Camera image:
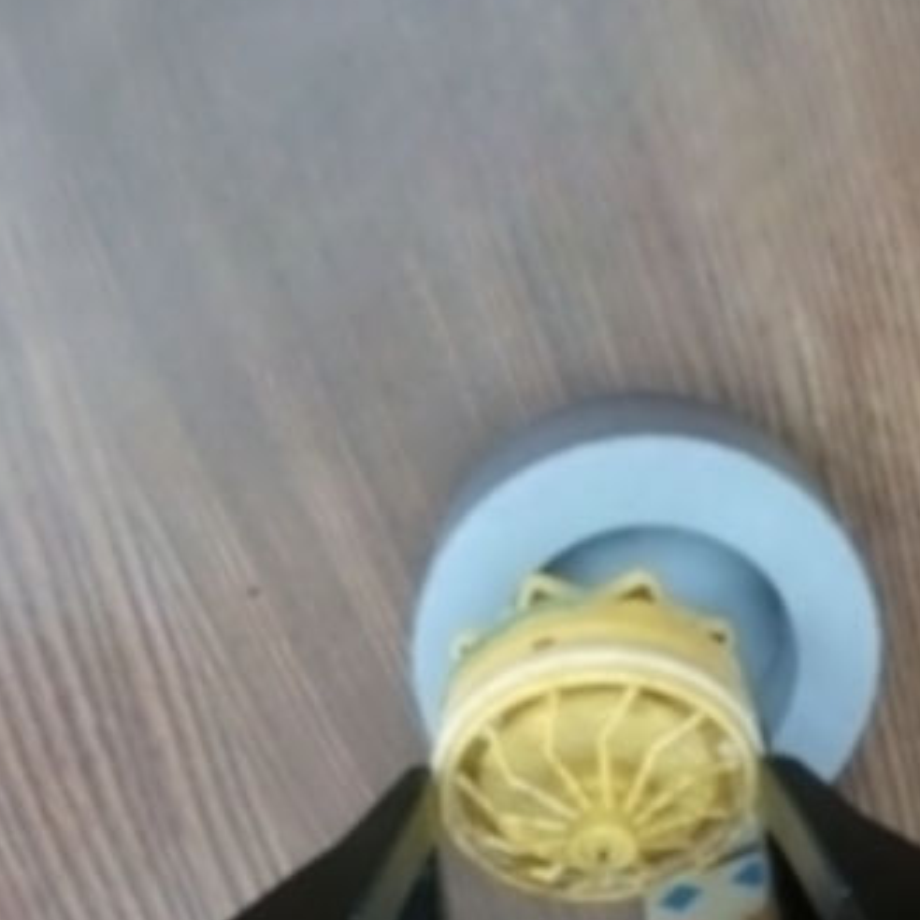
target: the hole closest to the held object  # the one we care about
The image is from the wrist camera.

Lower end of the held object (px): [594, 689]
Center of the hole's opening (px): [648, 669]
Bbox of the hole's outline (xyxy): [495, 523, 798, 801]
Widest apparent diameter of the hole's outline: 303 px
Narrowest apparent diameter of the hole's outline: 276 px
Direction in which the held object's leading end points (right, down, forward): [-0.07, -0.67, 0.74]
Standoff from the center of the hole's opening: 9.0 mm
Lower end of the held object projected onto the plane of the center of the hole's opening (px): [594, 666]
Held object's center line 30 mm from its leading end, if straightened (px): [597, 778]

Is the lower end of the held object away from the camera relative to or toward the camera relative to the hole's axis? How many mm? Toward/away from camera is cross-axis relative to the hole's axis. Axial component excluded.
Toward, 1.2 mm

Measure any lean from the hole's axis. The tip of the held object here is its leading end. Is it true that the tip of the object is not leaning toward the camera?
No

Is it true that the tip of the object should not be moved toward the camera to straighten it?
Yes

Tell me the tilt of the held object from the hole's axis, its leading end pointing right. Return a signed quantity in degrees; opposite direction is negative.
0
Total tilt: 15°
